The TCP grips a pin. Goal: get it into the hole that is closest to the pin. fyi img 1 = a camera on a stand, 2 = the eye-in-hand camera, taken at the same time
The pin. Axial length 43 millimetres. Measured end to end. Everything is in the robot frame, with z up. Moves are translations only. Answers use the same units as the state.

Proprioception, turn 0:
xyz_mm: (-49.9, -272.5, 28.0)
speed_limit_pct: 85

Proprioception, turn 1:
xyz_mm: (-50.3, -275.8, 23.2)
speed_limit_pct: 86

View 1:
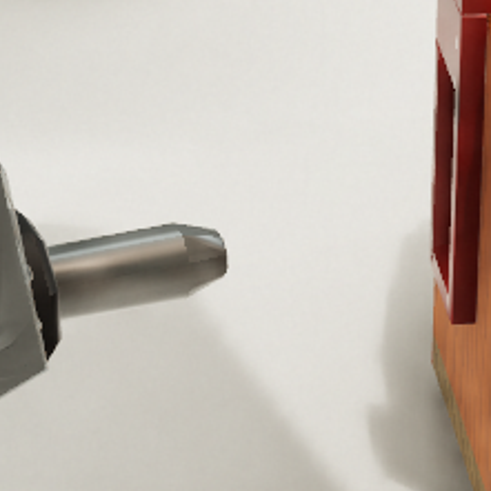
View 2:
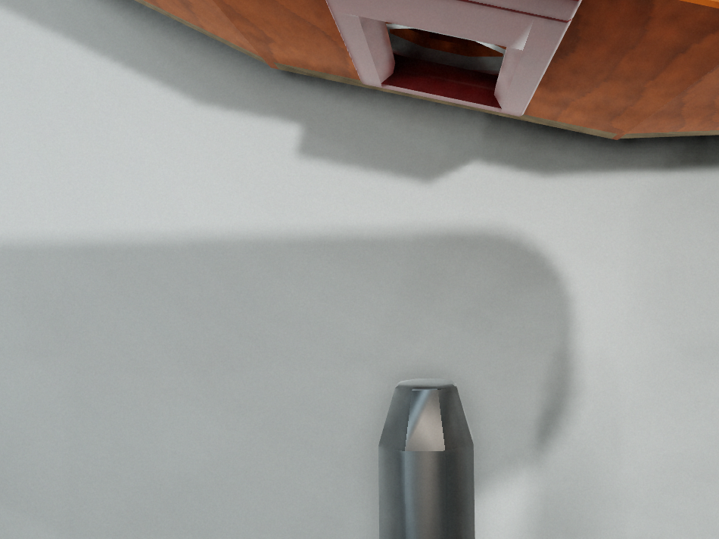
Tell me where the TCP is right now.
(-50.3, -275.8, 23.2)
